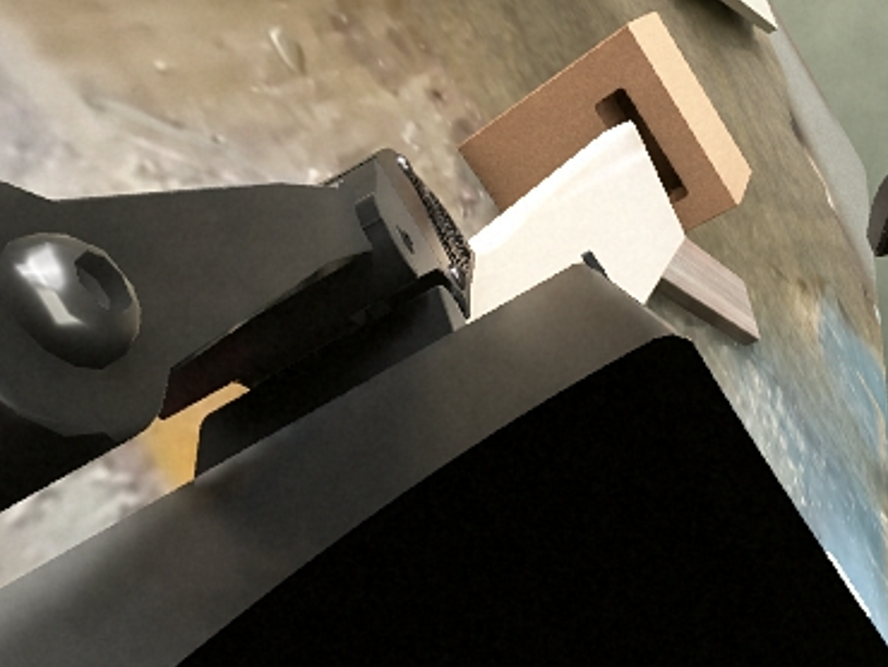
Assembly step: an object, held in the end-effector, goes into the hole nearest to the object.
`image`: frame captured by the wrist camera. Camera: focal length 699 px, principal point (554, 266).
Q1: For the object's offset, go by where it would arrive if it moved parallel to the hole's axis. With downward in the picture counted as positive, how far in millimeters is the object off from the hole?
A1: +6 mm

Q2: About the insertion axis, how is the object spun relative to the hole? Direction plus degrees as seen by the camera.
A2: CW 7.9°

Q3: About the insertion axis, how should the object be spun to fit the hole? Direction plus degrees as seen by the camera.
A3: CCW 7.9°

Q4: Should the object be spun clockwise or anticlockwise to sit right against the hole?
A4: anticlockwise

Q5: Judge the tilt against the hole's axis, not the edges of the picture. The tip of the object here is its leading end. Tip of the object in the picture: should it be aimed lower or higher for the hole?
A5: lower

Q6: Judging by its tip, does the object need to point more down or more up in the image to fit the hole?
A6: down

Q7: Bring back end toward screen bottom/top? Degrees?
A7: Toward screen top, 1.8°

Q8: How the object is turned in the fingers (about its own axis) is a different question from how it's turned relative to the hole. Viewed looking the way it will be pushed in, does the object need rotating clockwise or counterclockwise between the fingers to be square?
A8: counterclockwise

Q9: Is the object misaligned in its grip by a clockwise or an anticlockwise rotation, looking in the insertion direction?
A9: Clockwise

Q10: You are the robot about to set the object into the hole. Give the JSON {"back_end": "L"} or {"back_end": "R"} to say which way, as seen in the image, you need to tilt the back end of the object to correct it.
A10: {"back_end": "R"}

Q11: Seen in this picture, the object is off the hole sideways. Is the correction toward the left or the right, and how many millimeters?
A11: Toward the left, 8 mm
